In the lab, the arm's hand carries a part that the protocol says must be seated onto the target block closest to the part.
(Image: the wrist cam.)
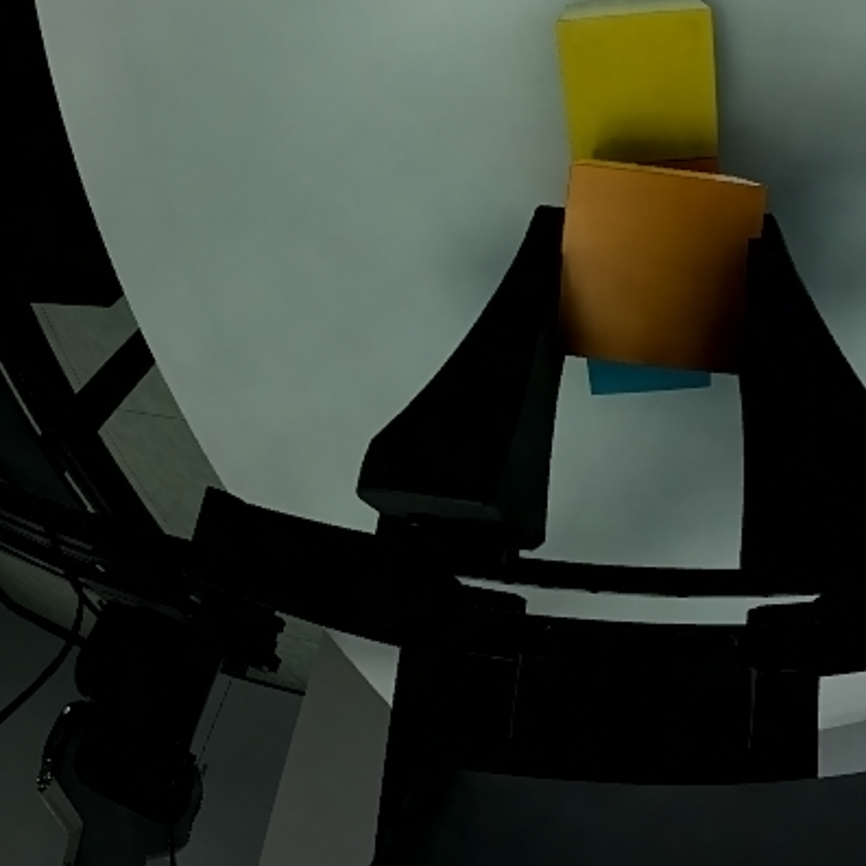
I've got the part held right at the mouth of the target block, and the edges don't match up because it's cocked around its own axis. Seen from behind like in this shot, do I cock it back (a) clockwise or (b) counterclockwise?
b
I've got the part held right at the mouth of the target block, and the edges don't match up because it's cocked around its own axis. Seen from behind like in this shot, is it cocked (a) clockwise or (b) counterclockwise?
a
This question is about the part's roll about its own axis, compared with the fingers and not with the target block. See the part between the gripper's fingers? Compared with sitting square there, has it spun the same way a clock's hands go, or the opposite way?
It has spun the same way as a clock's hands, by 5°.
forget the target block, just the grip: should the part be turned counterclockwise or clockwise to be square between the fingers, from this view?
counterclockwise
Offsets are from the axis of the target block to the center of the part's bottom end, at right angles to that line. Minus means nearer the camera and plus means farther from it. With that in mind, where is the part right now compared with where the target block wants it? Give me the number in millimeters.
-2.6 mm
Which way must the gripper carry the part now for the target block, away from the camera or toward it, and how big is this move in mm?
Away from the camera, 2.6 mm.
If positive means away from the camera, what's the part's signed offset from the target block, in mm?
-2.6 mm
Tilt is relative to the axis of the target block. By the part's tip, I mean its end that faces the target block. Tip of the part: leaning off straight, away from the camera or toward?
Away
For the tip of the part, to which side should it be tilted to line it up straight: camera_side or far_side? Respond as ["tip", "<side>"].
["tip", "camera_side"]
